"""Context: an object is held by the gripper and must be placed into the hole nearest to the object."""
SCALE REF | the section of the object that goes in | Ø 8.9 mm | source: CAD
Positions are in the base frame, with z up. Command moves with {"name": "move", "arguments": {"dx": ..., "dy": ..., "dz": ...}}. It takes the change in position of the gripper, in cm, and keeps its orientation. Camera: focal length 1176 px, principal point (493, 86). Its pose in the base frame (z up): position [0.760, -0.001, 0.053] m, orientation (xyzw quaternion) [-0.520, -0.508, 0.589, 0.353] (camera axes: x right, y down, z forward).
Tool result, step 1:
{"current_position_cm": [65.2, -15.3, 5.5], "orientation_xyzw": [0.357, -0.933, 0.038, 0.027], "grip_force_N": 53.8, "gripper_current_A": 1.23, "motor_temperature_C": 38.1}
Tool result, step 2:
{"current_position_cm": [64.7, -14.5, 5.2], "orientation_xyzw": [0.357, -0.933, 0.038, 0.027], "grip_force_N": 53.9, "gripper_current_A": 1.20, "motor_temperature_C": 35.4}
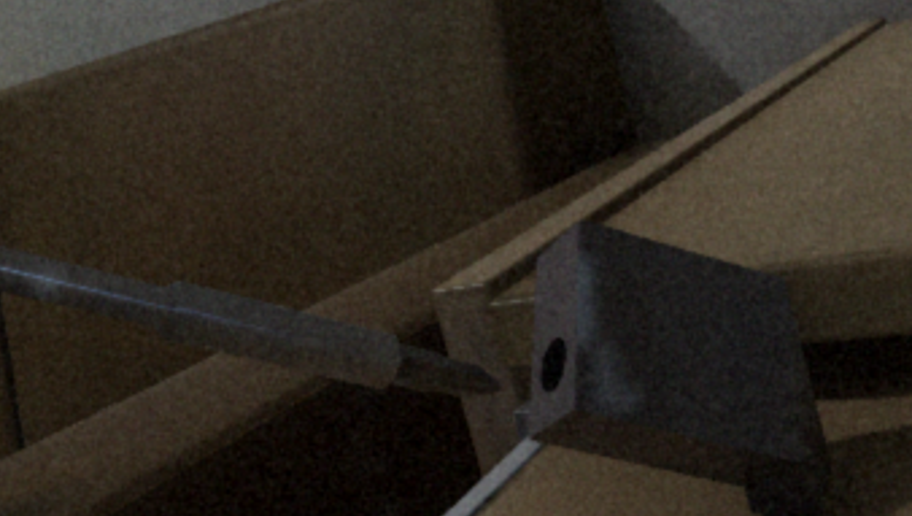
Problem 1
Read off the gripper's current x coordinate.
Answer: 64.7

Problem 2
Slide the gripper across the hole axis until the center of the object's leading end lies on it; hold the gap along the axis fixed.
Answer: {"name": "move", "arguments": {"dx": -0.6, "dy": 0.0, "dz": 0.5}}
